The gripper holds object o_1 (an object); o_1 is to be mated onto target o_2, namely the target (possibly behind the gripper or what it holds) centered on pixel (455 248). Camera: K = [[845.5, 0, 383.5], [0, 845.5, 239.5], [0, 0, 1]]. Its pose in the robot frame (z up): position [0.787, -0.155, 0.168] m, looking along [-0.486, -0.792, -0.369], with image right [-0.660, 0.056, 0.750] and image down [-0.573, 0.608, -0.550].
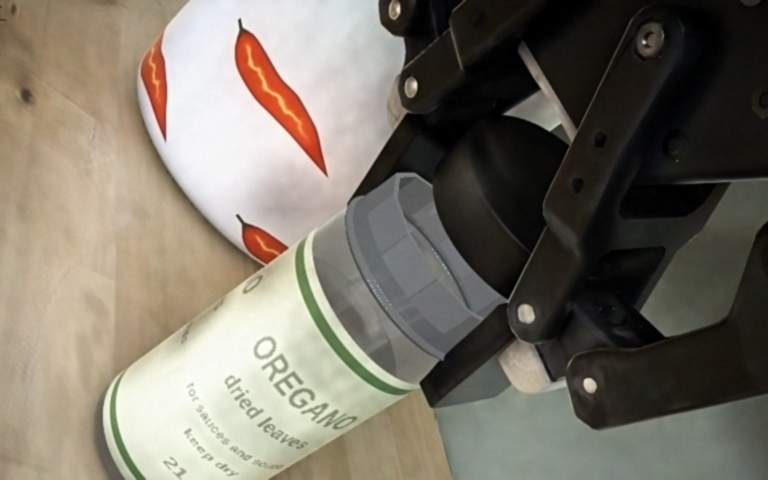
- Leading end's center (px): (517, 229)
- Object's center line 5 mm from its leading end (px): (530, 217)
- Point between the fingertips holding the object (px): (413, 303)
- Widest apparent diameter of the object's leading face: 210 px
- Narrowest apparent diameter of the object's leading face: 111 px
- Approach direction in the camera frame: [-0.75, 0.55, 0.37]
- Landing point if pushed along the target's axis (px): (477, 257)
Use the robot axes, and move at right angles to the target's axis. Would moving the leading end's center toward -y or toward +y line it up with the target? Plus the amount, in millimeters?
5.5 mm +y
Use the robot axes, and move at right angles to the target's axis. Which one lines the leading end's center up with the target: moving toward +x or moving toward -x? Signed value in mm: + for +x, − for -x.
9.8
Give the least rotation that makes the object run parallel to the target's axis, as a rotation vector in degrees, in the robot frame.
[10, -16, 0]
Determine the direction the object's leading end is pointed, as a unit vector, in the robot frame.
[-0.28, -0.17, -0.94]
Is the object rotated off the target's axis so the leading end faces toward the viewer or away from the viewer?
Away
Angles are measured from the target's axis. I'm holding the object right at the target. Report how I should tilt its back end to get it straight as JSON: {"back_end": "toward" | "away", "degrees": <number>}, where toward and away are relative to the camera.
{"back_end": "away", "degrees": 18}
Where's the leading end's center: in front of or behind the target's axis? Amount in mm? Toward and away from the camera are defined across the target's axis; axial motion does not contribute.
10.2 mm behind
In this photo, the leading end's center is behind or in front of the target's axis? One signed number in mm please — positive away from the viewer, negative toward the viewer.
10.2
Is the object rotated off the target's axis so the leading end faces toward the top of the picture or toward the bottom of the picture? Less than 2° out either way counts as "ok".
Down
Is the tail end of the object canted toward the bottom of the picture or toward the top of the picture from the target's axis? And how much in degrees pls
7° up
